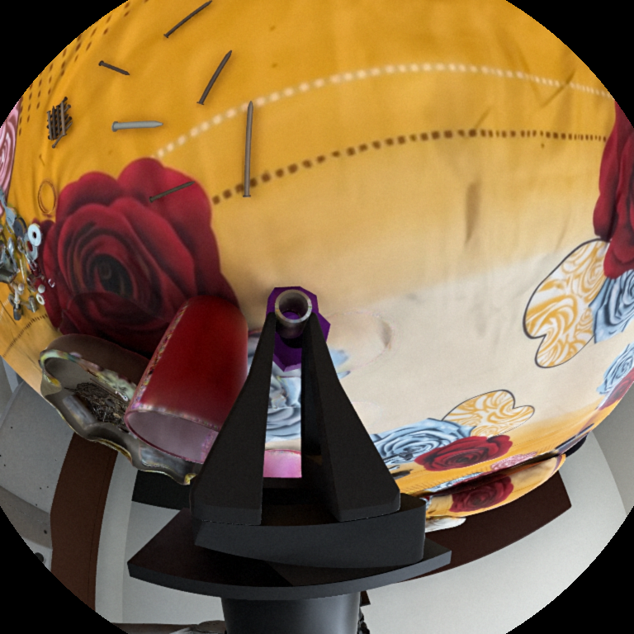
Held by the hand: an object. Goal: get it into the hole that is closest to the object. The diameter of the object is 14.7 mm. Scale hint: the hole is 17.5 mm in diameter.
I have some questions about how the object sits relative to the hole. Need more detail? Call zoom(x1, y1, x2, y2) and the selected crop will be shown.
zoom(240, 290, 340, 390)
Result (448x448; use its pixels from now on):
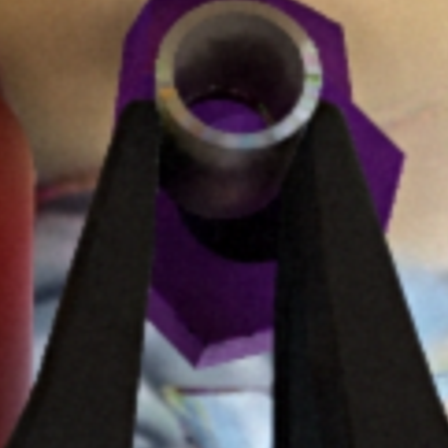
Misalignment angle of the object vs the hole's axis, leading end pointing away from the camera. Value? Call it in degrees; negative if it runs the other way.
-4
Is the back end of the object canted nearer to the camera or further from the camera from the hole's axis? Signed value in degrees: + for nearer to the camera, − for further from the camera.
-4
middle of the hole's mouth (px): (251, 187)
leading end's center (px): (220, 152)
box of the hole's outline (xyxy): [174, 114, 327, 263]
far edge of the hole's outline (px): (271, 117)
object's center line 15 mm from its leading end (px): (234, 94)
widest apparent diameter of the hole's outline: 154 px
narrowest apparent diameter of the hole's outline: 147 px
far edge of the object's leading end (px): (239, 91)
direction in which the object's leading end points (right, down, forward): [-0.18, 0.38, 0.91]
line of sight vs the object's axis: 22°
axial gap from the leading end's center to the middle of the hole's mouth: 10 mm
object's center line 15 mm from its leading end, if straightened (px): (232, 105)
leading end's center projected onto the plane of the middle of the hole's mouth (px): (214, 179)
